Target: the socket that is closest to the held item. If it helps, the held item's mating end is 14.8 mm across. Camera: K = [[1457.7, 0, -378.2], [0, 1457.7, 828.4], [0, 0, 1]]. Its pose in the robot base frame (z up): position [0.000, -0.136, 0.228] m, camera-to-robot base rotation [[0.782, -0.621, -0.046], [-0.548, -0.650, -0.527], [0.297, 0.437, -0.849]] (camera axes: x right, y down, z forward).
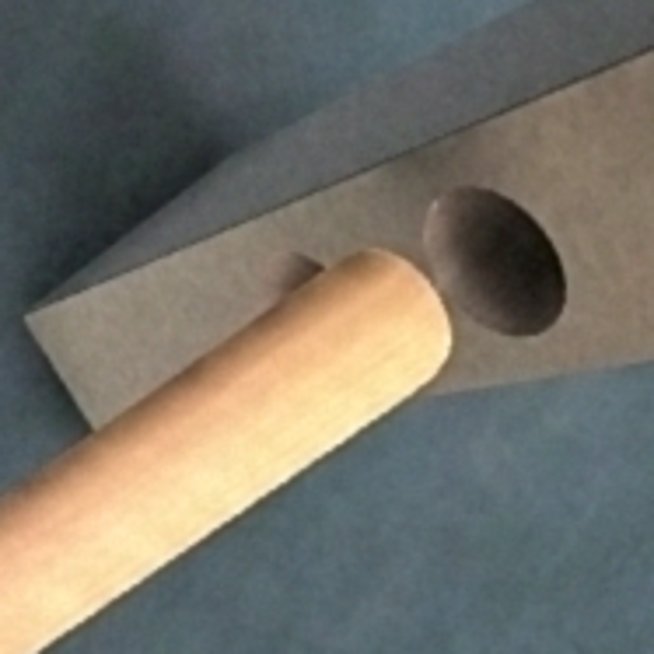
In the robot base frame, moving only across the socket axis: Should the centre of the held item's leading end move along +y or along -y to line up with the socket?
-y
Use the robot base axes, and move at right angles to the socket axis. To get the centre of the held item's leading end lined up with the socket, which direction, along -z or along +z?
-z
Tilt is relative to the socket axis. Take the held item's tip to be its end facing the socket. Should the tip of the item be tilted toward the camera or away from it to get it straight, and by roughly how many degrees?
Away from the camera, 3.0°
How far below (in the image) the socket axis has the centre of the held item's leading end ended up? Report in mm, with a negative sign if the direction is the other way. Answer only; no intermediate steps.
-1.9
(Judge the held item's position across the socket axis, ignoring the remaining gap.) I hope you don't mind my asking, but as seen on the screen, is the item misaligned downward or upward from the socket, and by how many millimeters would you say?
Upward, 1.9 mm
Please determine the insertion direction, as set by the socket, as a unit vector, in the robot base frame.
[1.00, -0.03, 0.00]
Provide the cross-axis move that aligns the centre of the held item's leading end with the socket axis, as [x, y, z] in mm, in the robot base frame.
[-0.1, -3.3, -1.4]
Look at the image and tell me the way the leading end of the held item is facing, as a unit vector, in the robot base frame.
[1.00, -0.03, 0.07]
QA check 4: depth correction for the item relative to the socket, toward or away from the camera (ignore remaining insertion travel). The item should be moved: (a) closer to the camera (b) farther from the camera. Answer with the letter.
b
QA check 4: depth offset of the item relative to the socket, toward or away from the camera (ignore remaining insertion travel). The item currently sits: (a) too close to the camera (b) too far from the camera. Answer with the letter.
a
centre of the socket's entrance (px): (492, 263)
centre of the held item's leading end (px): (405, 304)
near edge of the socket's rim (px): (541, 226)
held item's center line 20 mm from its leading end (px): (232, 426)
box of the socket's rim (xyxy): [423, 186, 565, 337]
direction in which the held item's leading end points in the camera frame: [0.82, -0.57, -0.09]
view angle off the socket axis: 56.5°
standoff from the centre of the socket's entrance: 10.9 mm
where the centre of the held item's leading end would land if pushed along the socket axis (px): (496, 236)
